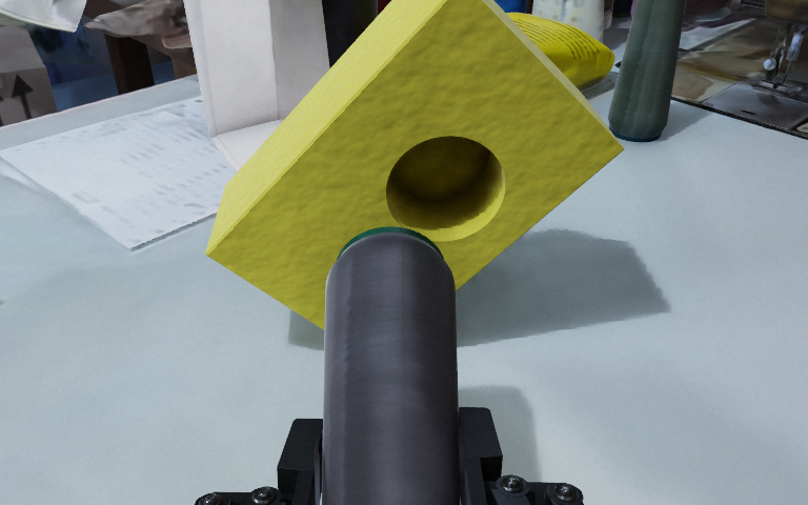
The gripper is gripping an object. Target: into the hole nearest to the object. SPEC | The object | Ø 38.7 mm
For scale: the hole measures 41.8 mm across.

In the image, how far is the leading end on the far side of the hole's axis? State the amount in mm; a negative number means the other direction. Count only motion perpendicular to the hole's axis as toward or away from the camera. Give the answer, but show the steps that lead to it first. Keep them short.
Leading end at [390, 272], hole at [445, 191]
Gap along the axis ≈ 36.0 mm
Pushed straight in, it lands at [384, 213]
Its miss has a component of 11.2 px further from the camera
Scale that way ≈ 2.46 px/mm
Offset = 11.2 / 2.46 = 4.6 mm
Answer: 4.6
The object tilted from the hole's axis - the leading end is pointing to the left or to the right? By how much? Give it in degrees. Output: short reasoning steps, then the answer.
Leading end at [390, 272]
50 mm back along its center line: [390, 394]
If it were straight, that would be at [401, 390]
The difference has a component of 11.2 px to the left
At about 3.99 px/mm, that's 11.2 / 3.99 = 2.8 mm
Its tail end leans asin(2.8 / 50) = 3° that way, so its leading end points to the right
Answer: right, 3°
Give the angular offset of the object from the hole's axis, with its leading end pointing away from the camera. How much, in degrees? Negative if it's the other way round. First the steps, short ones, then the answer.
Leading end at [390, 272]
50 mm back along its center line: [390, 394]
If it were straight, that would be at [401, 390]
The difference has a component of 2.0 px further from the camera
At about 2.84 px/mm, that's 2.0 / 2.84 = 0.7 mm
Its tail end leans asin(0.7 / 50) = 1° that way, so its leading end points nearer to the camera
Answer: -1
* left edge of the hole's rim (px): [386, 201]
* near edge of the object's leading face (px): [380, 227]
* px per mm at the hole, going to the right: 2.9
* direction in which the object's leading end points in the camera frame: [-0.02, -0.58, 0.81]
